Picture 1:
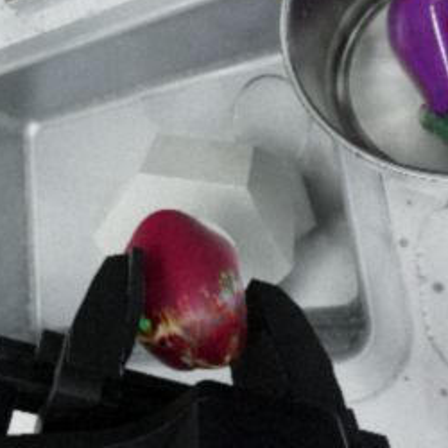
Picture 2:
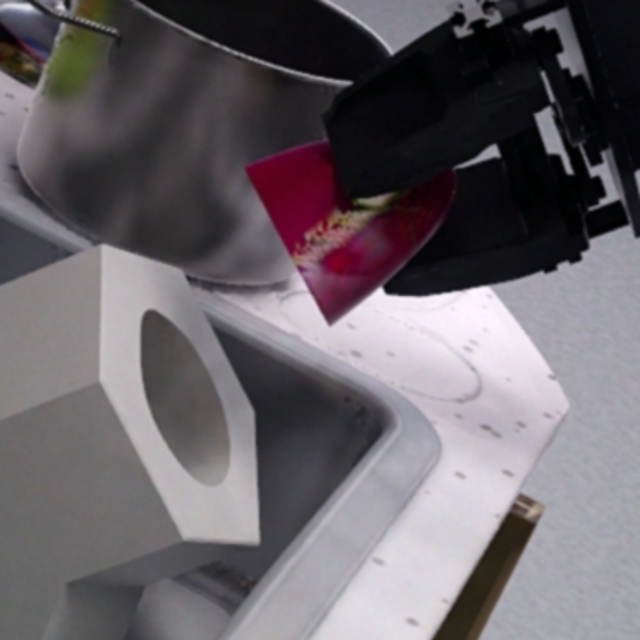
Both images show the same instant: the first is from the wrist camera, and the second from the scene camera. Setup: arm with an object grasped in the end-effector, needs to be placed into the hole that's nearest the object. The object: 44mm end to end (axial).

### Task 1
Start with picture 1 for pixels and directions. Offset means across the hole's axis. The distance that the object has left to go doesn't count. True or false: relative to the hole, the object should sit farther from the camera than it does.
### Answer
True
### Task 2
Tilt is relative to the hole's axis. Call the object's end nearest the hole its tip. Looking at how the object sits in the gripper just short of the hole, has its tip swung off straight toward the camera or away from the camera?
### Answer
Its tip has swung 14° away from the camera.
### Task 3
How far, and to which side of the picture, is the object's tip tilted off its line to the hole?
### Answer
13° to the left
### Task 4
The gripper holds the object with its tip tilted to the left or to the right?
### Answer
The tip is tilted to the left.
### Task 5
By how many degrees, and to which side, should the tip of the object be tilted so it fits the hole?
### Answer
13° to the right
